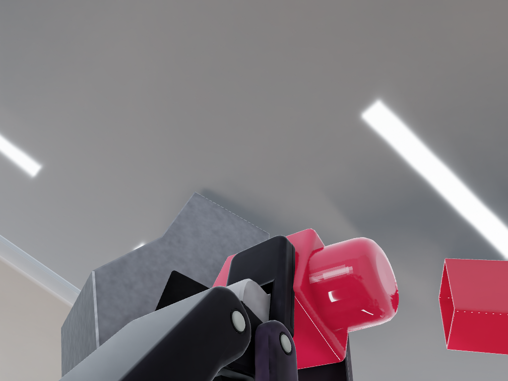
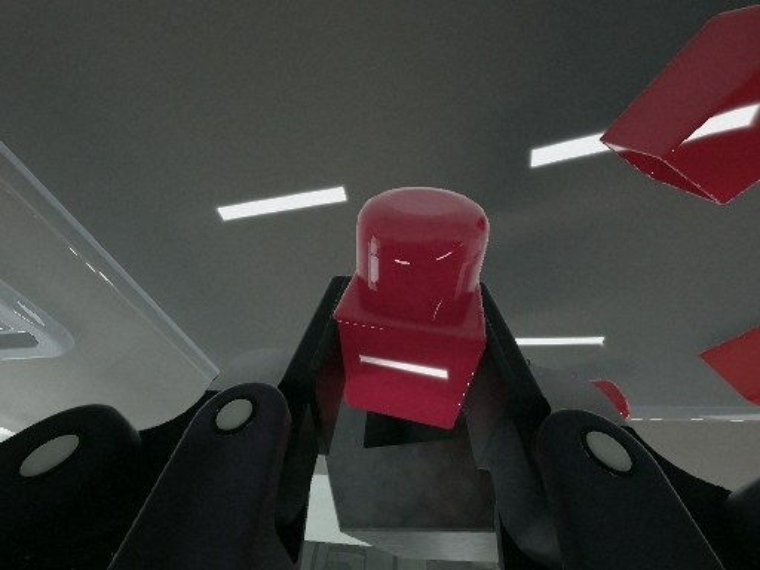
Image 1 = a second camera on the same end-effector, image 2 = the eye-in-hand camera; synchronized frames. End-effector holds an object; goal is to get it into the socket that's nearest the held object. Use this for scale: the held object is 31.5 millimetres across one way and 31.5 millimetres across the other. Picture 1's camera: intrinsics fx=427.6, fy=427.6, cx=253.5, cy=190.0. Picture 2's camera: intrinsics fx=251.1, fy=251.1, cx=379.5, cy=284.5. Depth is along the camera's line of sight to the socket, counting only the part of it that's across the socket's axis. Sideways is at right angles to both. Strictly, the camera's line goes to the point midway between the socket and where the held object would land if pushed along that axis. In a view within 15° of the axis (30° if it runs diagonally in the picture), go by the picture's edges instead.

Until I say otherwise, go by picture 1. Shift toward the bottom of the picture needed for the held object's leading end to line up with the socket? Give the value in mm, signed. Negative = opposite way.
-8.5

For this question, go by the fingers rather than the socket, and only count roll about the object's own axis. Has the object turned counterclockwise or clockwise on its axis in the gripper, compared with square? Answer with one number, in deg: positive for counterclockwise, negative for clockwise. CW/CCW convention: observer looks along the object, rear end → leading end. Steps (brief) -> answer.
Across its leading end, its midline runs from [213, 283] to [260, 343]
Square in the fingers, that would run from [211, 287] to [261, 338]
So it's rolled about 8° clockwise
Final answer: -8

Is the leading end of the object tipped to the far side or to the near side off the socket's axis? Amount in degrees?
near side, 11°

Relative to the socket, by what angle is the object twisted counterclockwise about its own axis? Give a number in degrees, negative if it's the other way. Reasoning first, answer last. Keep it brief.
Across its leading end, its midline runs from [213, 283] to [260, 343]
Matched to the socket, that would run from [211, 288] to [261, 338]
So it's rolled about 9° clockwise
Final answer: -9
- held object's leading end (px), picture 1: [237, 314]
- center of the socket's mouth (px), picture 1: [197, 322]
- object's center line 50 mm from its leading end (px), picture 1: [365, 280]
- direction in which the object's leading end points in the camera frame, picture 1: [-0.81, 0.35, 0.48]
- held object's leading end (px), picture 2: [404, 370]
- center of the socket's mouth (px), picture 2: [406, 395]
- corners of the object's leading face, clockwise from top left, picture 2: [370, 327], [452, 341], [453, 430], [344, 405]
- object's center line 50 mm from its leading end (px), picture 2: [420, 233]
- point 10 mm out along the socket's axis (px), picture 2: [397, 382]
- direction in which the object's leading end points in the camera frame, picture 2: [0.00, 0.79, 0.62]
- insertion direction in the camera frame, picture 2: [0.41, 0.74, 0.53]
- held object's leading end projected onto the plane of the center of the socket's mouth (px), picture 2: [425, 402]
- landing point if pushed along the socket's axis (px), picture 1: [210, 338]

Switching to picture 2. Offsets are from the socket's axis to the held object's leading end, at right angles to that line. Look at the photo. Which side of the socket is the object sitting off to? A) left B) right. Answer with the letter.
B

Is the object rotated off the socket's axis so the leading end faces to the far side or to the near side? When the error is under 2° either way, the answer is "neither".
far side
